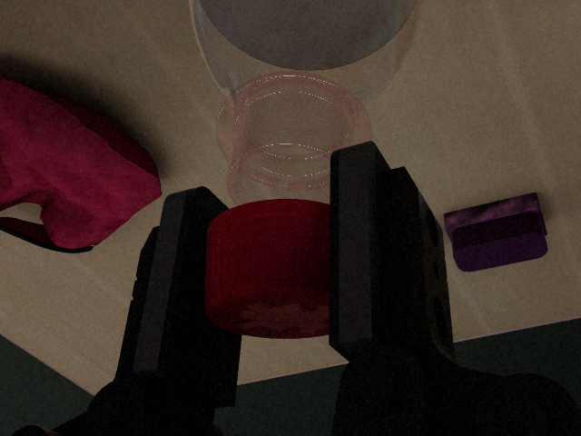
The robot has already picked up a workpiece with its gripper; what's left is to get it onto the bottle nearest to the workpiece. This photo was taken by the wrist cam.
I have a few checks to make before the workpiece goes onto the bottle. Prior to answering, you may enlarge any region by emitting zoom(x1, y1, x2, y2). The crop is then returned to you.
zoom(130, 80, 440, 390)
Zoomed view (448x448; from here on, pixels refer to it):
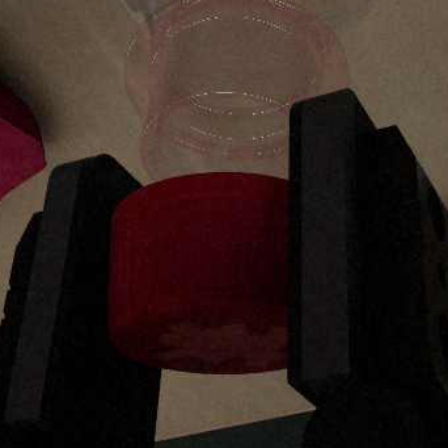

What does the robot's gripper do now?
Tilt the workpiece's back end 4.3° left and 14.5° closer to the camera, pivoting on its leading end. Then push it straight on.
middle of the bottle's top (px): x=229, y=158
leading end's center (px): x=225, y=223
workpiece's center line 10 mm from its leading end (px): x=225, y=296
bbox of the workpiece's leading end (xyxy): [111, 170, 339, 266]
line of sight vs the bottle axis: 46.9°
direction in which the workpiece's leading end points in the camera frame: [0.00, -0.90, 0.44]
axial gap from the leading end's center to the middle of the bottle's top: 11.4 mm
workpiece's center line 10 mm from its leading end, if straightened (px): x=220, y=286
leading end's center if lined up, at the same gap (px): x=224, y=222
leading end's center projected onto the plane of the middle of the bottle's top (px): x=231, y=159
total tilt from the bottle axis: 15.2°
